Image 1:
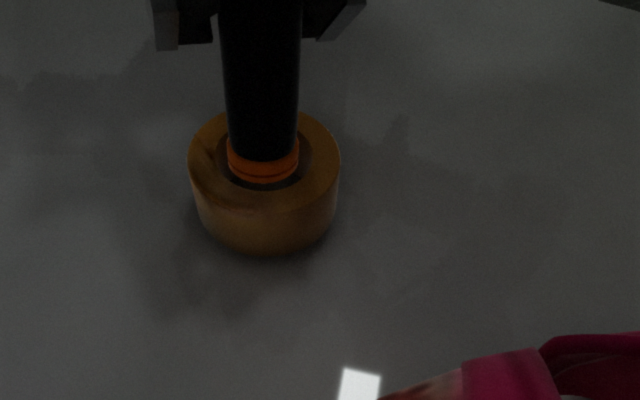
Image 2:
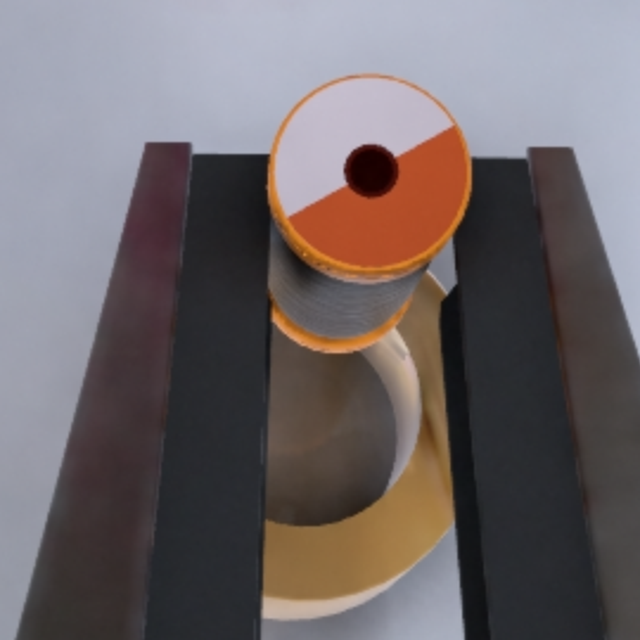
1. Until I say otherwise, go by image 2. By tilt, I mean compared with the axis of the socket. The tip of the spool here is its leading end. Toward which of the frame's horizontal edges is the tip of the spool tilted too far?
Toward the top edge

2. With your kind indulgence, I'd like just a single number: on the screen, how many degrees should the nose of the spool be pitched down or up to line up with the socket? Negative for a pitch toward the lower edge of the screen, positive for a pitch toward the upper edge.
-6°

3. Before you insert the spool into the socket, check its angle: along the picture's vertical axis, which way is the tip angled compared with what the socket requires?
Up

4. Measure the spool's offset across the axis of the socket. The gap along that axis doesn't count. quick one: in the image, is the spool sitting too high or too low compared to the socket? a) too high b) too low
a

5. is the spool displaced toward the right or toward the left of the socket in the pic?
toward the right

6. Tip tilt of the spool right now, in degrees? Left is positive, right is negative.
-3°
